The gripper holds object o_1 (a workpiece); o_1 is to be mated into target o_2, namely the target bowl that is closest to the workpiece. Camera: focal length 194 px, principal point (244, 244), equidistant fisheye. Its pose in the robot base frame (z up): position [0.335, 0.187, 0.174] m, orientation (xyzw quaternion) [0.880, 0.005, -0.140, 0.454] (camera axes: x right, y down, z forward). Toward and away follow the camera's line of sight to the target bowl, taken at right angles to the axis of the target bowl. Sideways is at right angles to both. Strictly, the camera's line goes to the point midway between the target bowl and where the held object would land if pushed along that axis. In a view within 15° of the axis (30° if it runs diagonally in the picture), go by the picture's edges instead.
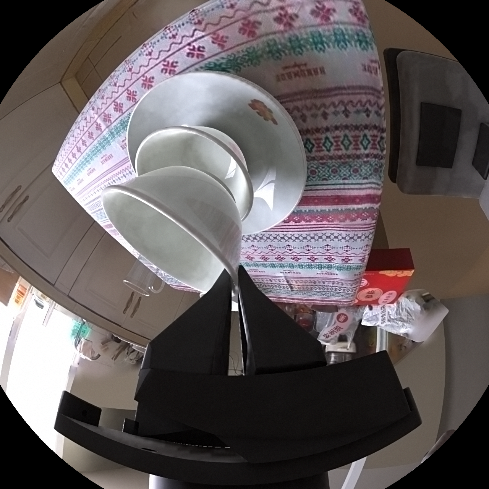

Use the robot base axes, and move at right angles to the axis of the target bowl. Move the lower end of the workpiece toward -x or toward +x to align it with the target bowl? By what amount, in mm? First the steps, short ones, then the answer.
Move to the right ≈ -15.3 mm, along [0.75, -0.66, 0.00]
Move away from the viewer ≈ 10.2 mm, along [-0.66, -0.75, 0.00]
x: -15.3 × 0.75 + 10.2 × -0.66 = -18.2 mm
Answer: -x, 18.2 mm
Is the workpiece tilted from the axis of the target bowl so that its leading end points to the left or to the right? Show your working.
Leading end at (204, 197)
50 mm back along its center line: (165, 248)
If it were straight, that would be at (175, 250)
The difference has a component of 9.2 px to the left
At about 1.56 px/mm, that's 9.2 / 1.56 = 5.9 mm
Its back end leans asin(5.9 / 50) = 7° that way, so its leading end points to the right
Answer: right
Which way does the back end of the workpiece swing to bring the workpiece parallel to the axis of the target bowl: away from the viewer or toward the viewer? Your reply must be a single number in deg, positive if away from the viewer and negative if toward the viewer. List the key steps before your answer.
Leading end at (204, 197)
50 mm back along its center line: (165, 248)
If it were straight, that would be at (175, 250)
The difference has a component of 3.8 px away from the viewer
At about 0.63 px/mm, that's 3.8 / 0.63 = 6.0 mm
Its back end leans asin(6.0 / 50) = 7° that way, so its leading end points toward the viewer
Answer: -7
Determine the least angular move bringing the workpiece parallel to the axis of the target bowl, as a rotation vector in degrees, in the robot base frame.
[-1, 10, 0]
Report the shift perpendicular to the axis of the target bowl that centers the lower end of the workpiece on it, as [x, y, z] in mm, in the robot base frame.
[-18.2, 2.5, 0.0]
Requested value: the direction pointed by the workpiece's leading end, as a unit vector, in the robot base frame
[0.17, 0.01, -0.99]
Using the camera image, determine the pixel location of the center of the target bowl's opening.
(187, 188)
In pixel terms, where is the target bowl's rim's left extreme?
(137, 157)
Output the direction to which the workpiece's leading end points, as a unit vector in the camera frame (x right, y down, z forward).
[0.41, -0.77, 0.49]
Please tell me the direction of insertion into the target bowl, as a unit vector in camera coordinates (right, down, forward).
[0.25, -0.80, 0.55]
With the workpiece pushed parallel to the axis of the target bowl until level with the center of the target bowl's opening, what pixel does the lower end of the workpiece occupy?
(208, 191)
